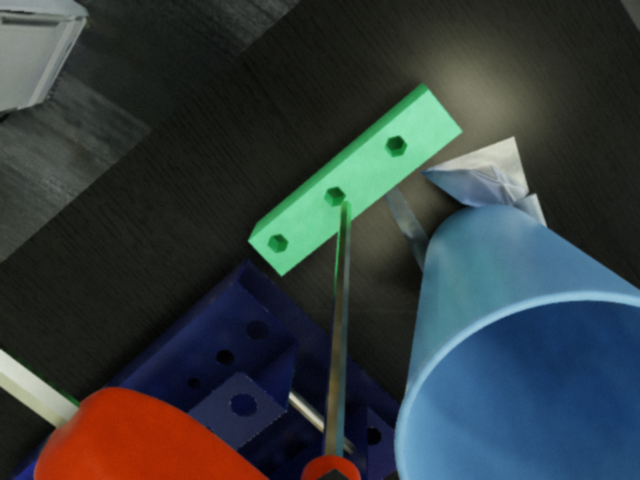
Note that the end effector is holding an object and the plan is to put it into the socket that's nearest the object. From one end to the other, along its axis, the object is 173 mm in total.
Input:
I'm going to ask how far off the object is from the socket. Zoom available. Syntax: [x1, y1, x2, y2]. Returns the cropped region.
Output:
[280, 160, 380, 260]
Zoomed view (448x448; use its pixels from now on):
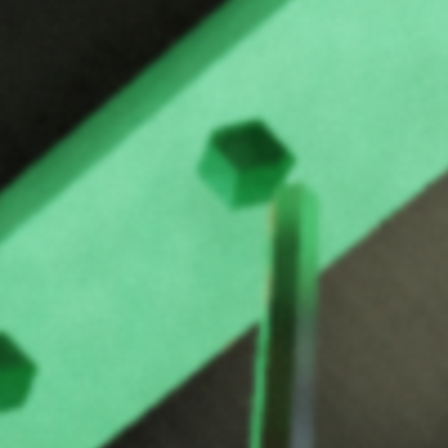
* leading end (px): (295, 200)
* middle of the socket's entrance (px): (245, 164)
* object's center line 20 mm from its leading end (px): (281, 291)
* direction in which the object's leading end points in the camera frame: [0.09, -0.42, 0.90]
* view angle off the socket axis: 16.7 degrees
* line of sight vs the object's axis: 22.0 degrees
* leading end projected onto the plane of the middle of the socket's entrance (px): (298, 154)
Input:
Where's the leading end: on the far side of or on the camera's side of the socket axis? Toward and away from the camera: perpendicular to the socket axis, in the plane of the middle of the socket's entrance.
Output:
camera's side
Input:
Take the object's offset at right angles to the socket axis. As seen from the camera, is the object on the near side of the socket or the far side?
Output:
near
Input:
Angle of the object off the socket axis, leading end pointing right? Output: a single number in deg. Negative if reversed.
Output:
1.2
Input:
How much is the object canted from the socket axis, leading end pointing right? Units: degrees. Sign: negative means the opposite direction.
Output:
1.2
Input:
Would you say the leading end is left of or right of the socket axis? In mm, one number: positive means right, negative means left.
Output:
4.8
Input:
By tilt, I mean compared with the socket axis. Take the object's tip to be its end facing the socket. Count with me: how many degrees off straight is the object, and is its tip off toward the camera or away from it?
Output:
4.7 degrees, toward the camera.
